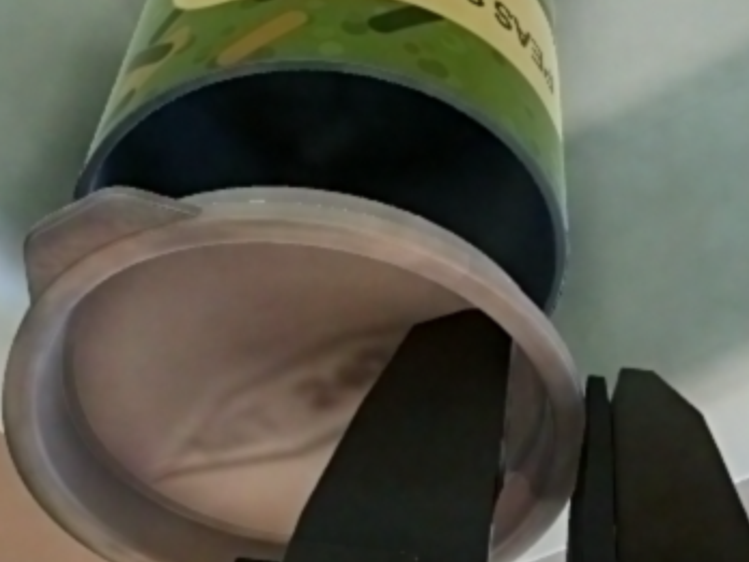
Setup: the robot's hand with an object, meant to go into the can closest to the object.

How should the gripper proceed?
It's lined up and straight, so slide it straight in.
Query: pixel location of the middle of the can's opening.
(324, 258)
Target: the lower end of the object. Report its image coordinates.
(309, 379)
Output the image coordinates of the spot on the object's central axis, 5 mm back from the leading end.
(303, 411)
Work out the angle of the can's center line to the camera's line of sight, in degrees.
44
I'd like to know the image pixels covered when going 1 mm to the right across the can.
7.9
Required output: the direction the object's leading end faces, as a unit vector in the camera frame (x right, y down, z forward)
[-0.04, -0.58, 0.82]
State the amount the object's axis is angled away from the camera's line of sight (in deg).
47
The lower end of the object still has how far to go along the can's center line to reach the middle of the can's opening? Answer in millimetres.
20.4 mm
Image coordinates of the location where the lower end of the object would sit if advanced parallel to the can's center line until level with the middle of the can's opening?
(327, 258)
